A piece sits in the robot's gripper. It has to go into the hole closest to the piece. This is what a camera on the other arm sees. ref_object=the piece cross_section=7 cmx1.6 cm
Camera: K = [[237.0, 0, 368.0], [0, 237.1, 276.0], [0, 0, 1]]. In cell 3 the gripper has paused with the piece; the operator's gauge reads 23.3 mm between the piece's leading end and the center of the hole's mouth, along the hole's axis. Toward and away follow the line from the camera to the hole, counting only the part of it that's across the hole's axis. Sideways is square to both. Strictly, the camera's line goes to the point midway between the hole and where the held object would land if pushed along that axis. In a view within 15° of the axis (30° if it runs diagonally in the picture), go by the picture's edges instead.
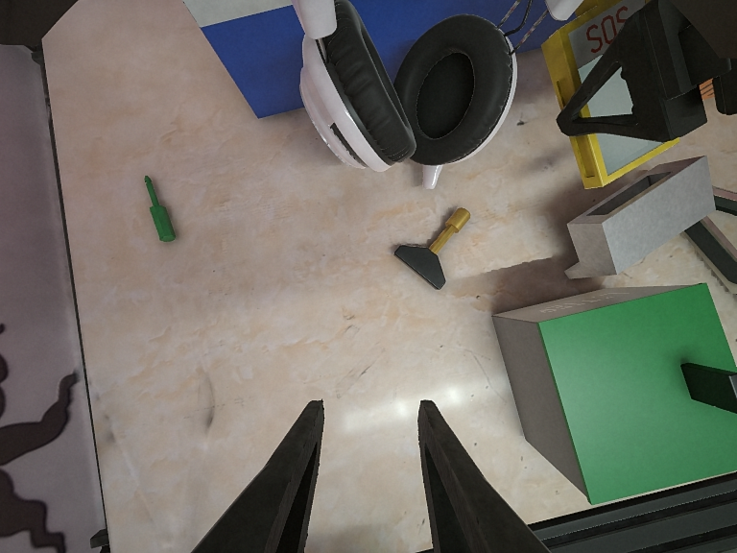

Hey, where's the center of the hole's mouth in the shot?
[628, 194]
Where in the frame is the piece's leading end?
[630, 166]
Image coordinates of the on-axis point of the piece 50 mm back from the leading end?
[615, 107]
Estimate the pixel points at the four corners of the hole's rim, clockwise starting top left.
[585, 215], [647, 175], [674, 170], [606, 214]
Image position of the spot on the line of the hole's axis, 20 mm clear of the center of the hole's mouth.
[622, 173]
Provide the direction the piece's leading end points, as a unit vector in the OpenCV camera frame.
[0.50, 0.83, 0.24]
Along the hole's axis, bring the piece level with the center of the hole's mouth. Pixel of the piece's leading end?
[636, 191]
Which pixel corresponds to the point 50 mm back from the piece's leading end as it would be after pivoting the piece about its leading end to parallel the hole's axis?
[615, 107]
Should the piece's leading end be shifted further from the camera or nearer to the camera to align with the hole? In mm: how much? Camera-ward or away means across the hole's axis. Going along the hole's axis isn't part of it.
Hard to tell from this view: somewhere between 3.0 mm nearer and 8.0 mm further. I'd look again from closer, or from another side.
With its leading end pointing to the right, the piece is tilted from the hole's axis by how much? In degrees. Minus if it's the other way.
0
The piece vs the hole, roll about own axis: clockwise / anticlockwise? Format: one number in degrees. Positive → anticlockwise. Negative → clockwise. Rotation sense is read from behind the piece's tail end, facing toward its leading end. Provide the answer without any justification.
-4
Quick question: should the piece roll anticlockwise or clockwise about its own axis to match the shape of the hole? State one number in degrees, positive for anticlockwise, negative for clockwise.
4
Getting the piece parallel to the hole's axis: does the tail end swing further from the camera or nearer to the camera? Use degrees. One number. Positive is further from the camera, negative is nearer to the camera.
-1
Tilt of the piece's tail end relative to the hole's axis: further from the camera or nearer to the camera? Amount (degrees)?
Further, 1°
